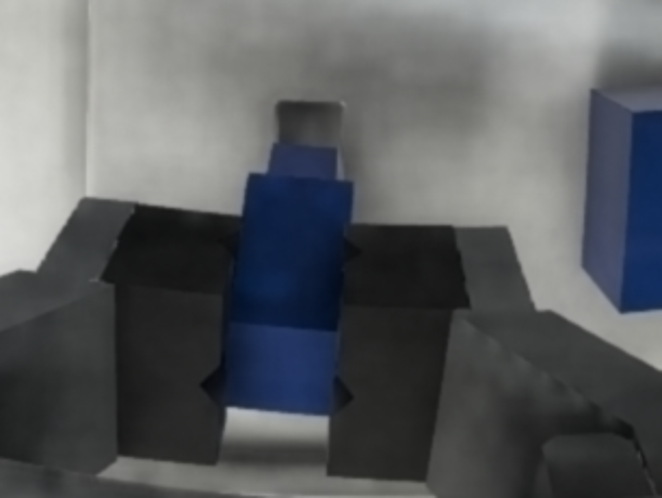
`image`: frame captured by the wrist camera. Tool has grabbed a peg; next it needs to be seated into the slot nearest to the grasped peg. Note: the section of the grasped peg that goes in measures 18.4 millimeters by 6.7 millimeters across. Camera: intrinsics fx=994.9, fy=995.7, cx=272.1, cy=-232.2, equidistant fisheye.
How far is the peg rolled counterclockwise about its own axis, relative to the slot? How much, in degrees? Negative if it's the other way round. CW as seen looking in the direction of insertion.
-4
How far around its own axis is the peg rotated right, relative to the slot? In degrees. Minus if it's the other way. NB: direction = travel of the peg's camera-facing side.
4
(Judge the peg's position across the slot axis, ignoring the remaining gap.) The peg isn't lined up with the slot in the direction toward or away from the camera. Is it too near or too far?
Too far
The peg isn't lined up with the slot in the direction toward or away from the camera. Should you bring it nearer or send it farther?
Nearer
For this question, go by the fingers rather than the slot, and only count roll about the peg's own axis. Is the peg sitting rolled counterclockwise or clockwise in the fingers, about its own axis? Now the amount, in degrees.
Clockwise, 1 degree
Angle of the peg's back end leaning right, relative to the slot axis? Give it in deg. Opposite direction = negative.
-2
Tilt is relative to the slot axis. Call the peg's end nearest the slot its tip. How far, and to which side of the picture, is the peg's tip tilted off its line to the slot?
2° to the right
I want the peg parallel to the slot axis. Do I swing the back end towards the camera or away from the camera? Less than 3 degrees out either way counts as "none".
Towards
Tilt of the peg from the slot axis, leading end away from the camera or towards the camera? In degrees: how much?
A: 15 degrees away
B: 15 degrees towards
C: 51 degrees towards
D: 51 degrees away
B
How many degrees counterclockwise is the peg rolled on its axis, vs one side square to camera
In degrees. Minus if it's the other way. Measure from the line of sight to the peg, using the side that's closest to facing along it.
1
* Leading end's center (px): (299, 221)
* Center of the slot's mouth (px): (308, 186)
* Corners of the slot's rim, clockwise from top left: (274, 100), (344, 101), (340, 269), (272, 268)
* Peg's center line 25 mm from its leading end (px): (280, 370)
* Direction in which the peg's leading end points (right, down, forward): [0.08, -0.09, 0.99]
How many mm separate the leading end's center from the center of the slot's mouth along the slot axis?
Can't tell exactly when looking along the axis: roughly 0 to 10 mm. A look from the side would help.
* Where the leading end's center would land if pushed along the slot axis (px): (299, 207)
